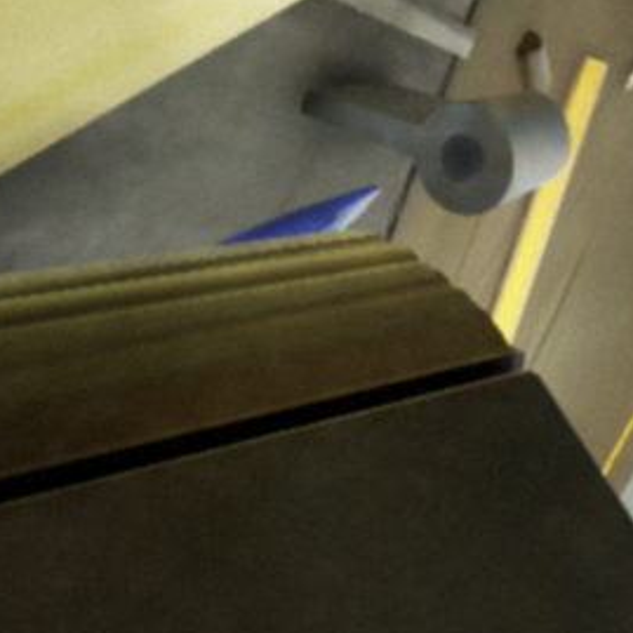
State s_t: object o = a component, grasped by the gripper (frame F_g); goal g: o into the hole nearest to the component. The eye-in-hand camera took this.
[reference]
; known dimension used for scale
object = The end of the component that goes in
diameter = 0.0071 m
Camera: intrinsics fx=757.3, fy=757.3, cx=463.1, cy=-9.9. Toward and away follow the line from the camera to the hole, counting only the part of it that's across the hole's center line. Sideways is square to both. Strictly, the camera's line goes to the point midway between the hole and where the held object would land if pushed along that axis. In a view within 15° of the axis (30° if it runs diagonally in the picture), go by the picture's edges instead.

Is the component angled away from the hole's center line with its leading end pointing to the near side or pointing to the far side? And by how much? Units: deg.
8 degrees to the near side
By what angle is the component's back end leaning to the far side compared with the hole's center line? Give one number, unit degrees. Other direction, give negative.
8
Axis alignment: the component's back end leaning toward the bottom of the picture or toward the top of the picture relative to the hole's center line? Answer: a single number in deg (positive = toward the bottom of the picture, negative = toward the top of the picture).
8
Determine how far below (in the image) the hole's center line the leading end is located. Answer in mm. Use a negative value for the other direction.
0
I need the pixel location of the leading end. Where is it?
(376, 189)
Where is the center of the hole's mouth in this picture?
(462, 158)
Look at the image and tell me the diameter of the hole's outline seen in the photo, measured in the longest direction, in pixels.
51
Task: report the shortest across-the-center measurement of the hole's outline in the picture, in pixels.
43
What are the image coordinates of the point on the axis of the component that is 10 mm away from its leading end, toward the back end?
(330, 216)
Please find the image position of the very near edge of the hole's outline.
(483, 151)
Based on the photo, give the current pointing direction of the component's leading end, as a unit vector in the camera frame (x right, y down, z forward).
[0.52, -0.14, 0.84]
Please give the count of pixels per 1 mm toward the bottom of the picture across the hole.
5.7
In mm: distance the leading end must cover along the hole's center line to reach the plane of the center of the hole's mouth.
27 mm
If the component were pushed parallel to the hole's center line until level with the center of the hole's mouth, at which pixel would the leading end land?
(461, 160)
